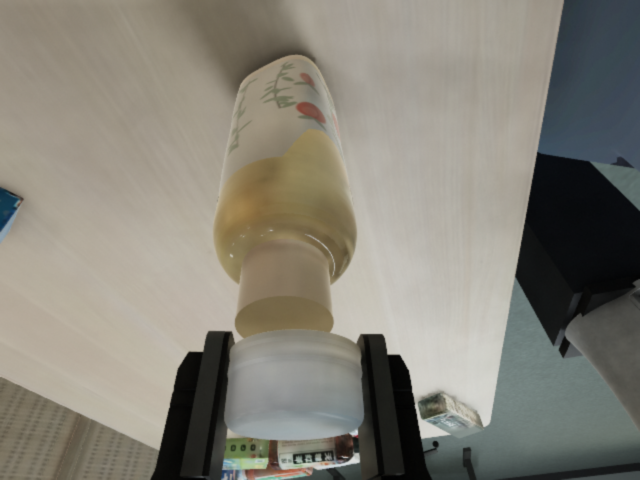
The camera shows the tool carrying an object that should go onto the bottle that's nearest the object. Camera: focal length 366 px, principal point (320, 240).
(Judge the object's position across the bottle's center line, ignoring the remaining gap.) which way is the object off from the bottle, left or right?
right
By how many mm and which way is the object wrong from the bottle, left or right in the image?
3.8 mm right
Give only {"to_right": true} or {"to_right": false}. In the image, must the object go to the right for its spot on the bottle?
{"to_right": false}
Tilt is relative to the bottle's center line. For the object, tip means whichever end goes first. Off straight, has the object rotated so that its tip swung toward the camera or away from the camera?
Toward the camera
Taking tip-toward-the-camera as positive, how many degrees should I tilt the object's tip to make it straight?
-8 degrees
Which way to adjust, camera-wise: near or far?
Far.
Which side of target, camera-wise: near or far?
Near.
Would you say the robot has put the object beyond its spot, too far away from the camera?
No
